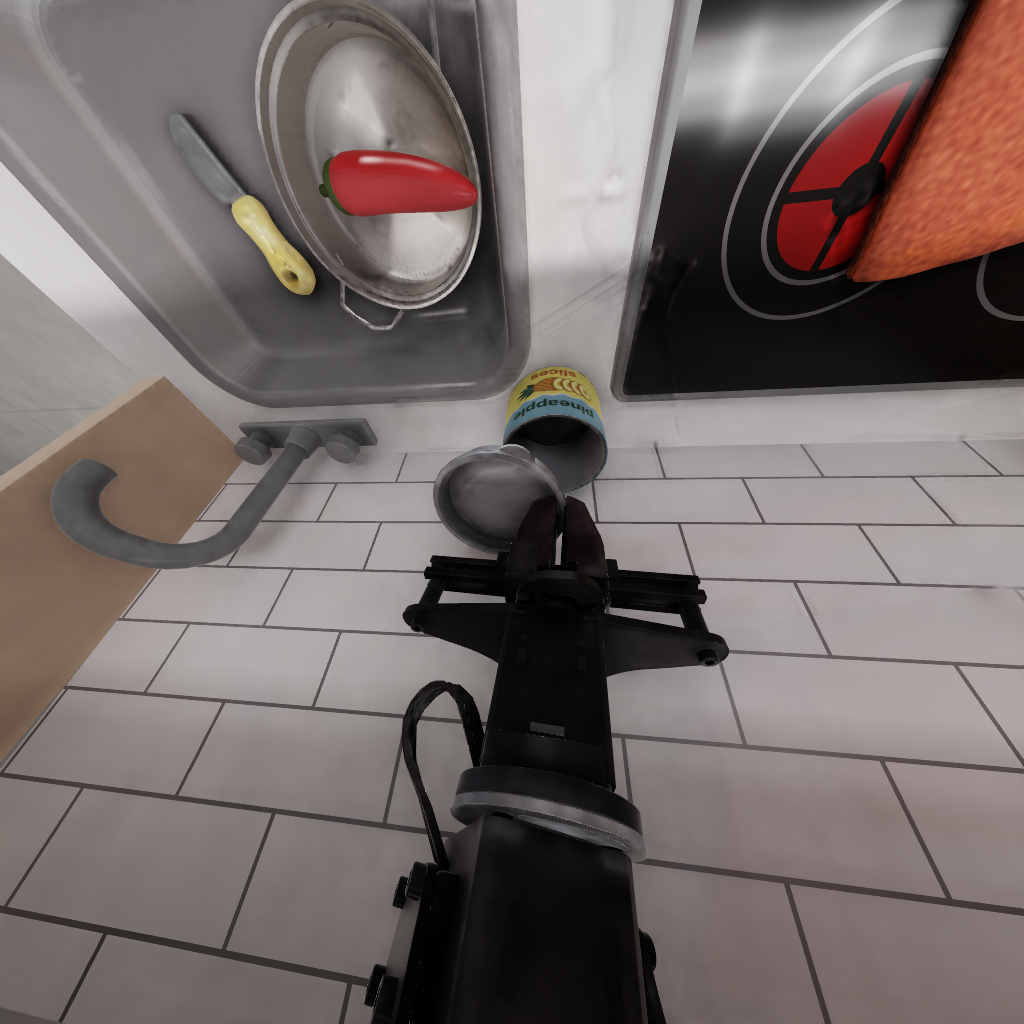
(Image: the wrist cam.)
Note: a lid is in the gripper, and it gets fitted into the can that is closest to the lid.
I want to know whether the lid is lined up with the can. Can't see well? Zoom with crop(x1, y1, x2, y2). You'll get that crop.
crop(340, 240, 690, 590)
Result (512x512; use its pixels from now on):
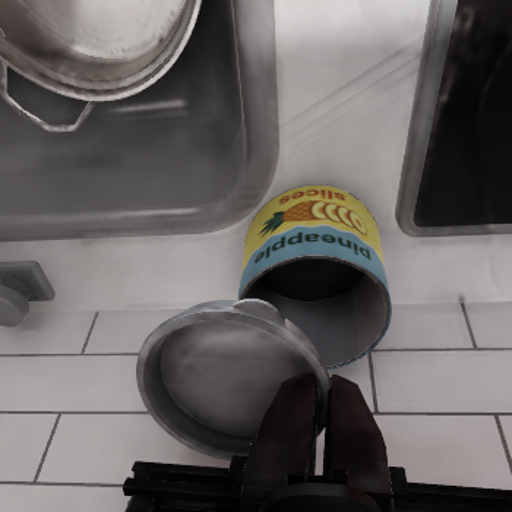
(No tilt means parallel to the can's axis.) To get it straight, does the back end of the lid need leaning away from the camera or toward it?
Away from the camera
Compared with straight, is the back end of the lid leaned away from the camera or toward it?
Toward the camera
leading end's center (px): (237, 375)
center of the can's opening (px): (311, 320)
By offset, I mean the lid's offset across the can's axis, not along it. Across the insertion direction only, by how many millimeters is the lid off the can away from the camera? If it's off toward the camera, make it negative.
-10 mm
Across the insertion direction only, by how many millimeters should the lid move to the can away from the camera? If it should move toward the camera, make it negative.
+10 mm
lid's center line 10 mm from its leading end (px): (232, 394)
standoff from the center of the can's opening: 40 mm
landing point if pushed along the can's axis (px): (247, 299)
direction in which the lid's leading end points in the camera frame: [0.17, -0.66, 0.73]
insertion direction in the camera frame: [0.08, -0.80, 0.60]
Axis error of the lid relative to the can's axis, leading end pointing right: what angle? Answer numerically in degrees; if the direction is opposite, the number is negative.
6
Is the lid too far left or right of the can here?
left
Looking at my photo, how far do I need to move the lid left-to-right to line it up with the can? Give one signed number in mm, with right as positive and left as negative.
+26 mm
